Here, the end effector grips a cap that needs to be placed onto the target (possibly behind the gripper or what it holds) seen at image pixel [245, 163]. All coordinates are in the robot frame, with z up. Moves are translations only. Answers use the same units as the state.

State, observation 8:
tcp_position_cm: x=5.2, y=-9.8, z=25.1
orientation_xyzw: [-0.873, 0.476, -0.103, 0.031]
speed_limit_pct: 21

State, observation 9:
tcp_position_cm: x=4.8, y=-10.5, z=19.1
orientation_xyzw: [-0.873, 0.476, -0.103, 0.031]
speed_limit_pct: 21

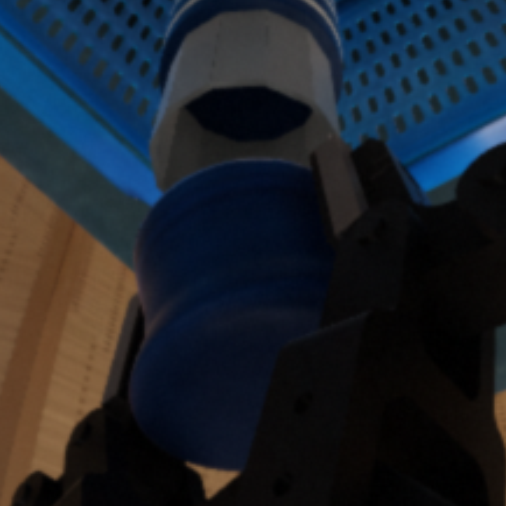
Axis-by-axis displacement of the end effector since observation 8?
x=-0.4, y=-0.7, z=-6.0
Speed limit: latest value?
21%
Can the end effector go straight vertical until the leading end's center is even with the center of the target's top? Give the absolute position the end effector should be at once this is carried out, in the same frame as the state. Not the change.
x=4.8, y=-10.5, z=17.7
